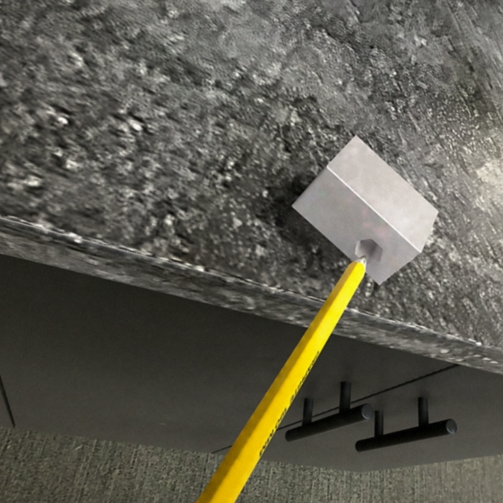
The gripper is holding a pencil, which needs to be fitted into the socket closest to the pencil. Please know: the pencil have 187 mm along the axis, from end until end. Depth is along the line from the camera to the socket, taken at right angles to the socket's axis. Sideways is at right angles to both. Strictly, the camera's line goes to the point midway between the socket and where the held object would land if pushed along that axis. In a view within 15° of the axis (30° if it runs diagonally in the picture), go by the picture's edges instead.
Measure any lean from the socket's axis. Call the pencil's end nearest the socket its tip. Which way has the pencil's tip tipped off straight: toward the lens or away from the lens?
Away from the lens, by 5°.
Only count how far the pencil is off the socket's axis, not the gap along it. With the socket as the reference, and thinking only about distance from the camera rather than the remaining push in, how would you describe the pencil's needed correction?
Further from the camera
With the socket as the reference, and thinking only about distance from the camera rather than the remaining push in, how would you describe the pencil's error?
Closer to the camera than the target
